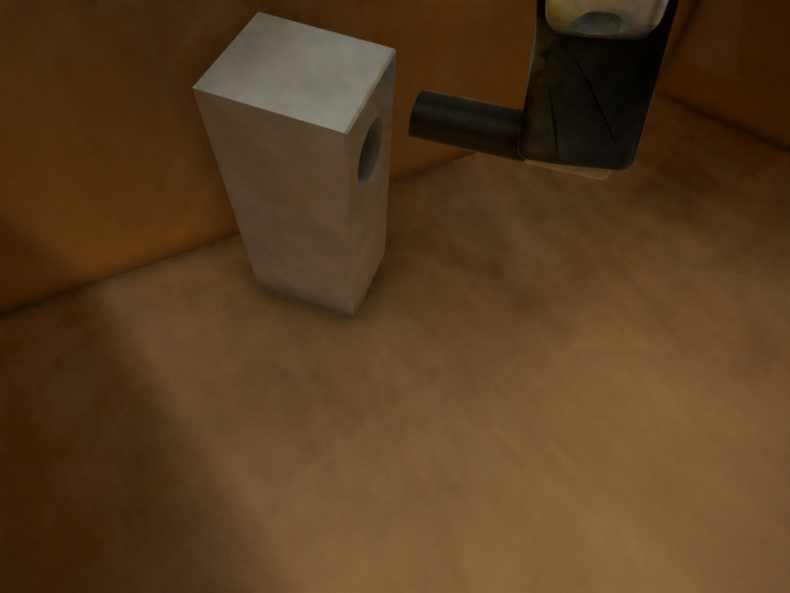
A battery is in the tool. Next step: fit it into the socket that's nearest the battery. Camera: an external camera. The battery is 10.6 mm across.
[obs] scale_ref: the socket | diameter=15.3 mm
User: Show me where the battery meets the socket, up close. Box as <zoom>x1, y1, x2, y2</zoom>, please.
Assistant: <zoom>190, 0, 510, 320</zoom>
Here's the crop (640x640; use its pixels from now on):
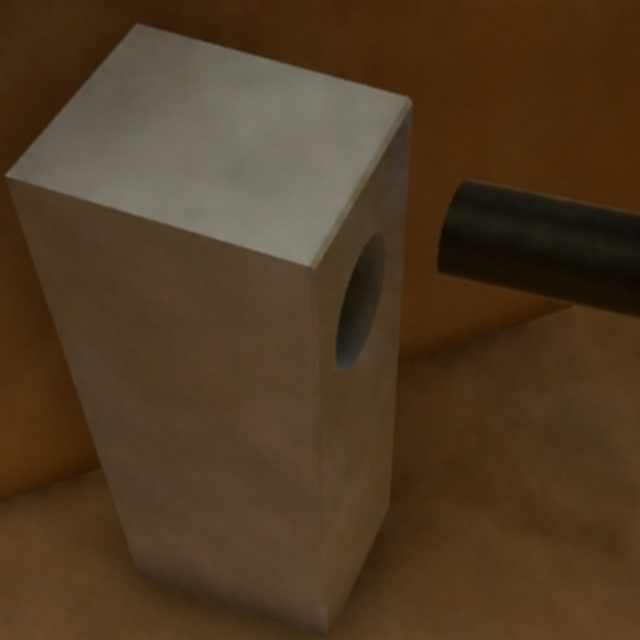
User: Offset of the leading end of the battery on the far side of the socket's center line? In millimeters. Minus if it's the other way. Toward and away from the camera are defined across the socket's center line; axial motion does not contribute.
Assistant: 3
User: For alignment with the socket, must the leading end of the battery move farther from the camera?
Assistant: no
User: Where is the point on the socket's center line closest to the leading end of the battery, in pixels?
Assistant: (418, 321)
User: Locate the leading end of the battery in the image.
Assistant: (449, 227)
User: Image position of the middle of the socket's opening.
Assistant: (361, 304)
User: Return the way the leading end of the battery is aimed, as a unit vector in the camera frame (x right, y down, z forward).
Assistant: [-0.94, -0.27, 0.19]
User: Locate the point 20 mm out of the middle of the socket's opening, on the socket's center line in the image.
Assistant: (534, 355)
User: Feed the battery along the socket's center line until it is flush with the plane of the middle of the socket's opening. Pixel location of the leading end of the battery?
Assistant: (392, 210)
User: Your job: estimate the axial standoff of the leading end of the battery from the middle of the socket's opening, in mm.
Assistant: 7 mm
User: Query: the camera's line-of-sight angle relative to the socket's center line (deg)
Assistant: 75°
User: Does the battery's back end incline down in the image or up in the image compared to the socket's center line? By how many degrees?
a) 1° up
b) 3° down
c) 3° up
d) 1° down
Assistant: c
